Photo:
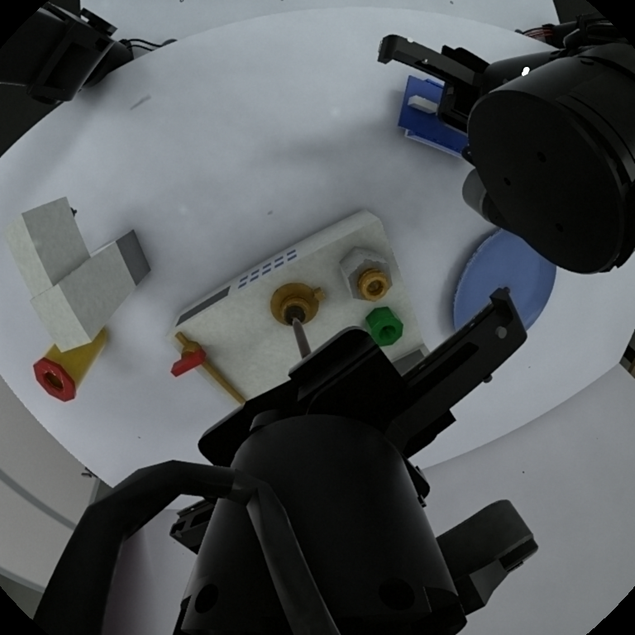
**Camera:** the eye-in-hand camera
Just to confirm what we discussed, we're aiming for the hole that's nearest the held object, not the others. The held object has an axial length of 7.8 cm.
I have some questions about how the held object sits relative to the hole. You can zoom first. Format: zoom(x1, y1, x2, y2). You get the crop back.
zoom(250, 260, 350, 360)
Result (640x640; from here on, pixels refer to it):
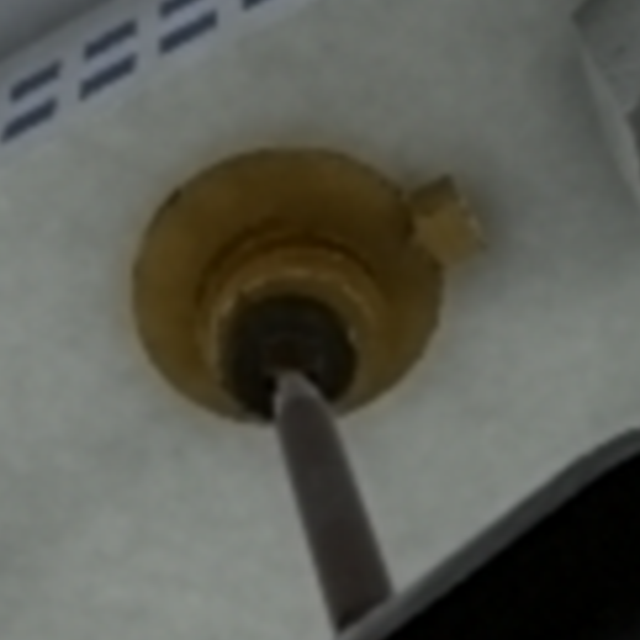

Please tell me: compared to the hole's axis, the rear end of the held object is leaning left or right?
Right

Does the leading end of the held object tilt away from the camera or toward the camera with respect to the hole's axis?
Away

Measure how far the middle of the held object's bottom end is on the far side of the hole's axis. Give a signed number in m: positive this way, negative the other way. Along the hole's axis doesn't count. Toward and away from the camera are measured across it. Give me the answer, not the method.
0.0005

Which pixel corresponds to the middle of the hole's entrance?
(290, 370)

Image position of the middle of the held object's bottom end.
(292, 384)

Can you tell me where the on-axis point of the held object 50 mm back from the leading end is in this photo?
(358, 592)

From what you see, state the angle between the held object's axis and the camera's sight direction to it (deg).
28 degrees

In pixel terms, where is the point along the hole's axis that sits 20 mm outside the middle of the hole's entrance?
(301, 457)

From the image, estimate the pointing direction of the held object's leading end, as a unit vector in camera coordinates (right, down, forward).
[-0.21, -0.44, 0.88]

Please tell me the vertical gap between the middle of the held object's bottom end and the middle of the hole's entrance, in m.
0.0024 m

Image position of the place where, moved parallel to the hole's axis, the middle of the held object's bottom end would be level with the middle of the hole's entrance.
(290, 374)

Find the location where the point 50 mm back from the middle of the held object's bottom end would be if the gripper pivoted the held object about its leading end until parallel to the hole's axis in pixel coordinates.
(324, 631)
